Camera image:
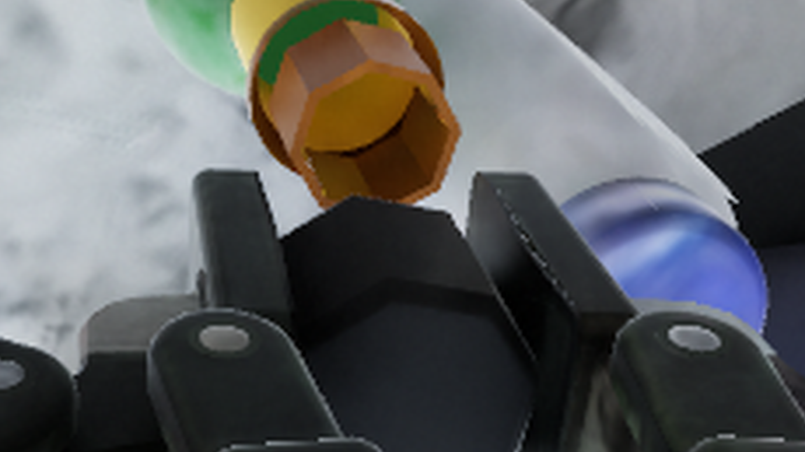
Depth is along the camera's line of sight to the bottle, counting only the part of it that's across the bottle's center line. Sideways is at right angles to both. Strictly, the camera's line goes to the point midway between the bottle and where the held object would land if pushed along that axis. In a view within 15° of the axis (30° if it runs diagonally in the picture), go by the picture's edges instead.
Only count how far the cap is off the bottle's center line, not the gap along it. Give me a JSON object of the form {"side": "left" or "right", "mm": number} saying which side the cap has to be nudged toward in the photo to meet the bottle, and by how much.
{"side": "right", "mm": 9.4}
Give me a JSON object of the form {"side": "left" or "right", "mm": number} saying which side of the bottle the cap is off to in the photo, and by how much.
{"side": "left", "mm": 9.4}
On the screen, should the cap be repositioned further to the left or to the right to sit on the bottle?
It should be repositioned further to the right.
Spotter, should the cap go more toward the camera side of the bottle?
Yes
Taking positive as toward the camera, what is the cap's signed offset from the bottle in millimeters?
-1.4 mm
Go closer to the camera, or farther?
Closer.
